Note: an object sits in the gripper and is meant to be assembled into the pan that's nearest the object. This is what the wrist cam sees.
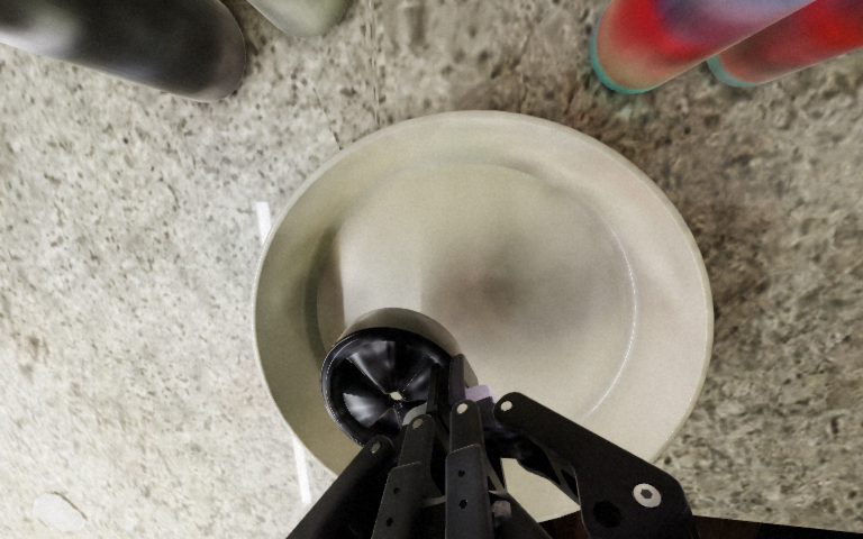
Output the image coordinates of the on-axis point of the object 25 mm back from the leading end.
(392, 393)
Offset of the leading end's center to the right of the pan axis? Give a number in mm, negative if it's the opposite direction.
-37.8
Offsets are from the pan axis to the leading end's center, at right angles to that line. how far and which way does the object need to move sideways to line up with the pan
37.8 mm right
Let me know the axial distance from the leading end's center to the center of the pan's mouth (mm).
0.4 mm
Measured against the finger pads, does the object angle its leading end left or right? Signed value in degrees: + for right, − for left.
+1
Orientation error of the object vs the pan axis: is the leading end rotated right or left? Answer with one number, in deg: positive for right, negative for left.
+1
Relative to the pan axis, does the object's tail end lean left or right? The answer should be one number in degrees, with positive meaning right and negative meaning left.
-1
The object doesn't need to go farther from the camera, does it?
No, it doesn't.
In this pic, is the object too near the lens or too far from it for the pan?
Too far
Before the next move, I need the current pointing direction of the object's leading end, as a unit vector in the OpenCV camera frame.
[0.12, -0.28, 0.95]
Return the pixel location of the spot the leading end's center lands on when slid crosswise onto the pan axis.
(462, 359)
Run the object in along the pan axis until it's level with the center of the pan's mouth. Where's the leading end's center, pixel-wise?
(401, 367)
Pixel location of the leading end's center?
(401, 367)
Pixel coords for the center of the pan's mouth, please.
(462, 358)
